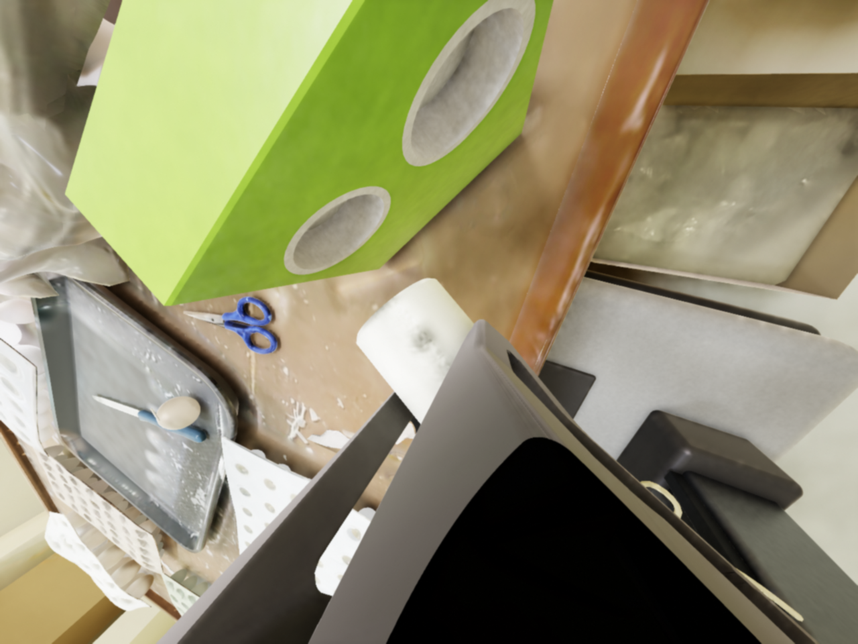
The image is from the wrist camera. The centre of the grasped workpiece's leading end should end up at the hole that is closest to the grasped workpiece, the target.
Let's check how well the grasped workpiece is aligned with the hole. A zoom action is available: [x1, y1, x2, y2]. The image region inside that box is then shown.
[280, 140, 540, 400]
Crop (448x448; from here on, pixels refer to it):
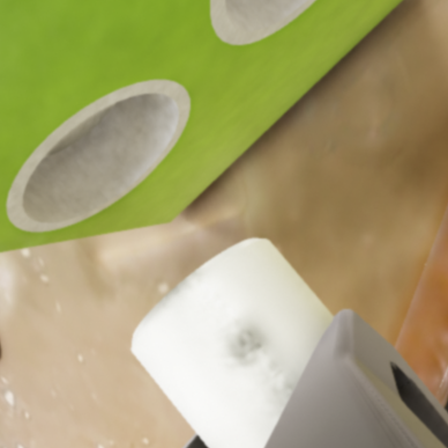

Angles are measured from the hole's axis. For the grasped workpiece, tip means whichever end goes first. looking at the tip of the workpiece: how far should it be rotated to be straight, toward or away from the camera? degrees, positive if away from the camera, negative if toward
-8°

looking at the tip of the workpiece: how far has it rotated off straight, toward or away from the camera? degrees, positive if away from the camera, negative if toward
+8°
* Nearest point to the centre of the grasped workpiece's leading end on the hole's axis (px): (205, 286)
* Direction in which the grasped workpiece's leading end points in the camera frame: [-0.64, -0.77, 0.07]
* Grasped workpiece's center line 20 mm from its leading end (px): (263, 370)
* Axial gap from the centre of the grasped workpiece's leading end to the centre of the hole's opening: 29.8 mm
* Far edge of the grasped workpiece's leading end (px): (207, 301)
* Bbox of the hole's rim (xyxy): [22, 93, 178, 222]
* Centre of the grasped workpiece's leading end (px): (198, 291)
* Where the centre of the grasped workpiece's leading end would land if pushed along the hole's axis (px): (100, 170)

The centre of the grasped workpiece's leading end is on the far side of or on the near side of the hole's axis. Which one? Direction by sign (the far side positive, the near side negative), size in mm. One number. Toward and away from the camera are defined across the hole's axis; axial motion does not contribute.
+0.4
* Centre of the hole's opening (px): (106, 163)
